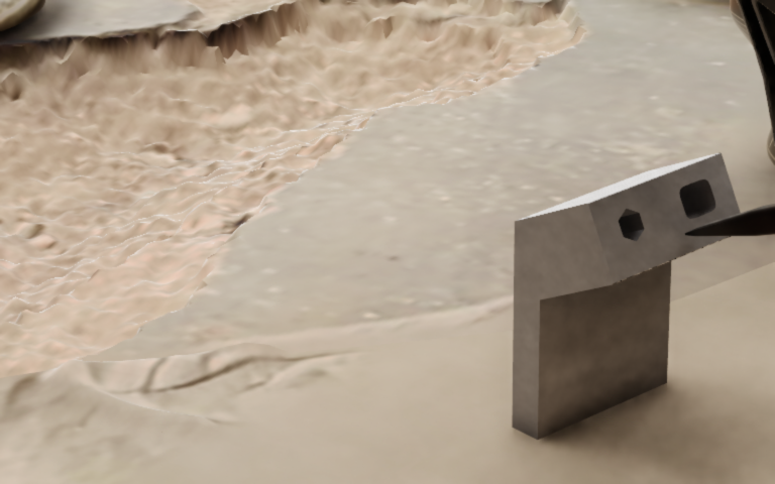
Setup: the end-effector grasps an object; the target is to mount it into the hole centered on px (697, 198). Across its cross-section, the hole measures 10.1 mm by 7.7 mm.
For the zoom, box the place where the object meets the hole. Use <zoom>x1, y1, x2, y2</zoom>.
<zoom>595, 160, 775, 340</zoom>
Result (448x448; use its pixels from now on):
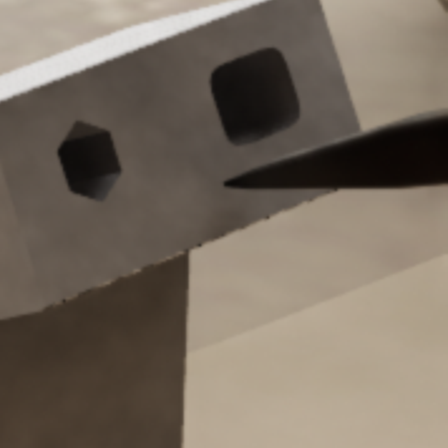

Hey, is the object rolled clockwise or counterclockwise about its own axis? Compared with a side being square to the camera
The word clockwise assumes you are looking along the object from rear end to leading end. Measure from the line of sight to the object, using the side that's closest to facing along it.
Counterclockwise

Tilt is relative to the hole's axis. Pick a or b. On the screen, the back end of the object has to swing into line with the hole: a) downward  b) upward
b

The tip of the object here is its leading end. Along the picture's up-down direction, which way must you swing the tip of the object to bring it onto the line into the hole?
Downward

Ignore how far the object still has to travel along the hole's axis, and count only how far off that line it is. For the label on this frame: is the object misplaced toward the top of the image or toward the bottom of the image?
Bottom

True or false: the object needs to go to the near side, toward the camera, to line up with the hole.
False

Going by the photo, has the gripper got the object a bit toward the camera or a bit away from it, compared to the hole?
A bit toward the camera, 5.2 mm.
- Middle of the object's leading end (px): (243, 176)
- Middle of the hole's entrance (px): (255, 96)
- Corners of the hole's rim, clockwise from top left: (204, 70), (279, 41), (305, 121), (230, 151)
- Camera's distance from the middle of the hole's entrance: 64.1 cm
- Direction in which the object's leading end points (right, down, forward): [-0.59, 0.10, 0.80]
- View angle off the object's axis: 43 degrees
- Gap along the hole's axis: 1.6 mm
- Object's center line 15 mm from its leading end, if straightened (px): (356, 151)
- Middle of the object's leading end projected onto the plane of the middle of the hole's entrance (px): (231, 179)
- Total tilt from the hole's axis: 3 degrees
